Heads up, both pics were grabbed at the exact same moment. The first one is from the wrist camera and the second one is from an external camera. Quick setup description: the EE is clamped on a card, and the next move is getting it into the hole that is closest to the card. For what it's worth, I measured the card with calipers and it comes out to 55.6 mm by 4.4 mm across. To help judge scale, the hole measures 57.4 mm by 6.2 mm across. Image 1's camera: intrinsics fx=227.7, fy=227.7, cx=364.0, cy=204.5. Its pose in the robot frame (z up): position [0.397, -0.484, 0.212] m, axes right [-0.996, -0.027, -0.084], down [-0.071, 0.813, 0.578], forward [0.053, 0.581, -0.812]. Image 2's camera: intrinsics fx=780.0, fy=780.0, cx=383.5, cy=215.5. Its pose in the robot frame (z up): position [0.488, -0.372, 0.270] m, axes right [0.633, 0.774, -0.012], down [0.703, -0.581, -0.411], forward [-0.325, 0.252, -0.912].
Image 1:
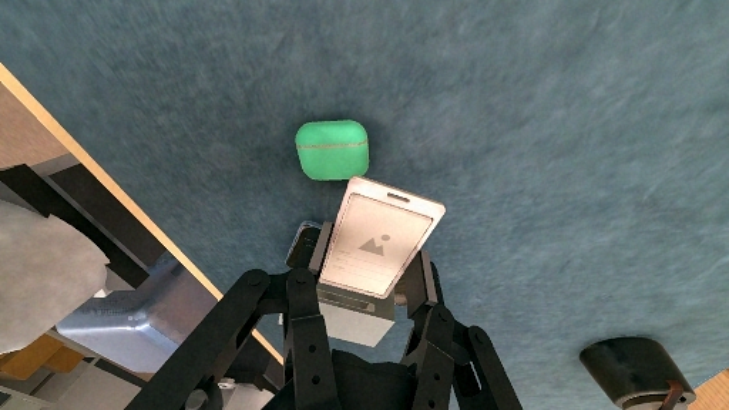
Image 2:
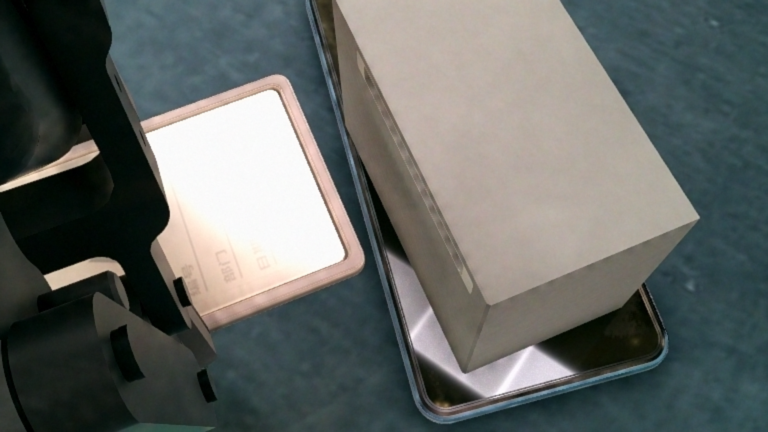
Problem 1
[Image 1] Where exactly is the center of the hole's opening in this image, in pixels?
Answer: (335, 298)

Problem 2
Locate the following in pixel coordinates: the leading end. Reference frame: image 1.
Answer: (351, 288)

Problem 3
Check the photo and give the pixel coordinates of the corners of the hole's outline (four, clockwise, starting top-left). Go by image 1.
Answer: (302, 285), (369, 303), (369, 310), (300, 292)

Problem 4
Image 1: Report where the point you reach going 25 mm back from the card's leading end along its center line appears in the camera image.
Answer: (361, 268)

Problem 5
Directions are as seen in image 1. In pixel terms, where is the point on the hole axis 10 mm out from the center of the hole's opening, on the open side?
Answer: (338, 291)

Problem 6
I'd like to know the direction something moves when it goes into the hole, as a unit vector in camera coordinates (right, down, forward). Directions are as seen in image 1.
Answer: [-0.31, 0.76, 0.57]

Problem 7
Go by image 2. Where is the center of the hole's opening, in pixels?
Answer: (410, 165)

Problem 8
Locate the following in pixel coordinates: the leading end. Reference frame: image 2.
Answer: (325, 165)

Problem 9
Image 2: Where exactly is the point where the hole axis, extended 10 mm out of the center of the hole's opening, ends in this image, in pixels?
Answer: (371, 180)

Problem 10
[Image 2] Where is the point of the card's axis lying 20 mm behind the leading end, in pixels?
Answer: (244, 195)

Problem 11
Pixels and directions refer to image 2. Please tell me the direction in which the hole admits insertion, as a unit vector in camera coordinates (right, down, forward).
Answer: [0.92, -0.36, 0.15]

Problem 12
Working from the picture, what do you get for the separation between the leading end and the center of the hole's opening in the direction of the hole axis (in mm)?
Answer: 18.5

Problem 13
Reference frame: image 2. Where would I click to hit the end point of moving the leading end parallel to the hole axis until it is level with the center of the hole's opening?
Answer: (397, 138)

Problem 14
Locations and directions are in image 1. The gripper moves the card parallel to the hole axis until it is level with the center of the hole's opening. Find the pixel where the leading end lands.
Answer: (345, 300)

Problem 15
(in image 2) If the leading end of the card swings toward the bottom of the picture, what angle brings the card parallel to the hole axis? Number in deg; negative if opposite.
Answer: 0

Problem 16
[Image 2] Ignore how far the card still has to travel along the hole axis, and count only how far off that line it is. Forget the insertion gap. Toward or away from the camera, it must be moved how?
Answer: Toward the camera

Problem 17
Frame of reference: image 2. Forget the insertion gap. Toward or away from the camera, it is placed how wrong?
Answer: Too far away from the camera

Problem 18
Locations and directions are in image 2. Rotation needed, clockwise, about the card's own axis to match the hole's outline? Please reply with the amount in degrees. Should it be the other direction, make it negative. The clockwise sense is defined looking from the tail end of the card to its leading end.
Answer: 1

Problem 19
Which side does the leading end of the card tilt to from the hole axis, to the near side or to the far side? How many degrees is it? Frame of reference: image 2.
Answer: 1 deg to the near side

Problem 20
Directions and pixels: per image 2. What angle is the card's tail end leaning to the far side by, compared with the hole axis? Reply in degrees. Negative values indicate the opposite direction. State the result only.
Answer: 1

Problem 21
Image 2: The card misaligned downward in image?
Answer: No

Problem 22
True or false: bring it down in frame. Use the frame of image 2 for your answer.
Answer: True

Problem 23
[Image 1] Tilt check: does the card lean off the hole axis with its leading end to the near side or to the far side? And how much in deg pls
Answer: 1 deg to the near side
